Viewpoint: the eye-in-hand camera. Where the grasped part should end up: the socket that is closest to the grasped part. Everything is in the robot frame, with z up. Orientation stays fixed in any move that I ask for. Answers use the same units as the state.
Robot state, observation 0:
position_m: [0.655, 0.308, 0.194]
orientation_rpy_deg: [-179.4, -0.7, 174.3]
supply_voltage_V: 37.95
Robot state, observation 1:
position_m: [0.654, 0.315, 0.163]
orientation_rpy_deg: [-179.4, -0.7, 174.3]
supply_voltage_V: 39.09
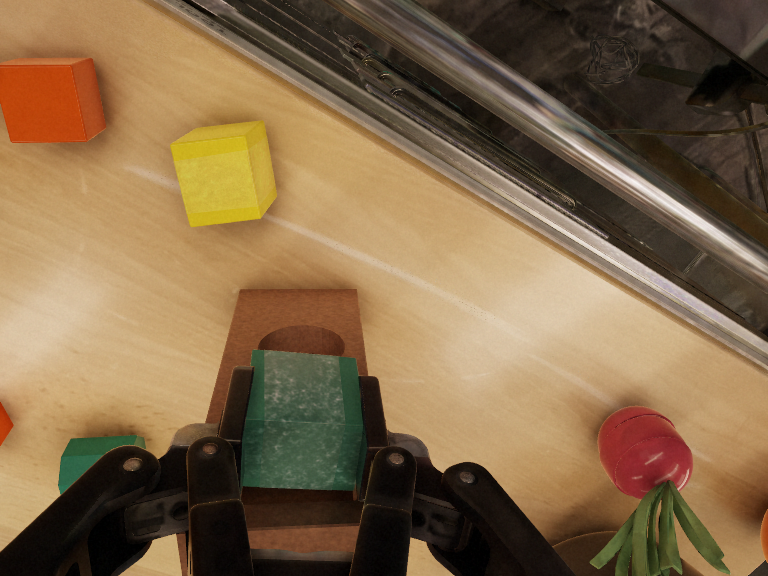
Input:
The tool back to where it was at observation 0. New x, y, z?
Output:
[0.655, 0.308, 0.194]
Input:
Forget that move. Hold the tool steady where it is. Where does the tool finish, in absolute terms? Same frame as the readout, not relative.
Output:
[0.654, 0.315, 0.163]
